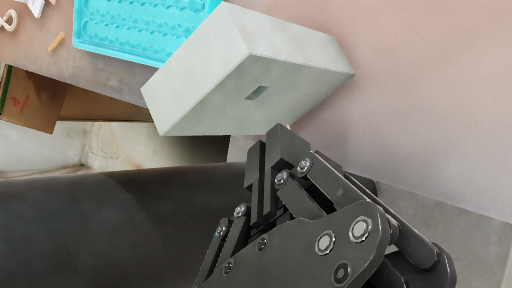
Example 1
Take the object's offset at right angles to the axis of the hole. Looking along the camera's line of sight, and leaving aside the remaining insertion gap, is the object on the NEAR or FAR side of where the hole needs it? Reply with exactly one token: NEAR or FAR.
FAR
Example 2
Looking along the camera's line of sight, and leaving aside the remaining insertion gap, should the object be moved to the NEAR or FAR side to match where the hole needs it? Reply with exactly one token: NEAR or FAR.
NEAR
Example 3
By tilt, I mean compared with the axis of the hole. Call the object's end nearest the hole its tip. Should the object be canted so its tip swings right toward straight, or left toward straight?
Left
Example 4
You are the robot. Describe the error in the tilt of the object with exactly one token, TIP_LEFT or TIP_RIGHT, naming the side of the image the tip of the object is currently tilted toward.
TIP_RIGHT
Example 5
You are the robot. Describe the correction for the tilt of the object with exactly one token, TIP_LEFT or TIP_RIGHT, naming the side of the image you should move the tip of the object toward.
TIP_LEFT
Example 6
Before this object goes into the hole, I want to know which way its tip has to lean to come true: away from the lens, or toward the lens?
Toward the lens
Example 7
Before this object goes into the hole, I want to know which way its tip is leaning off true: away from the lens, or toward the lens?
Away from the lens
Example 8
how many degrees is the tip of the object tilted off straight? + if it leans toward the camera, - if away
-20°
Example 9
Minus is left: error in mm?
3 mm
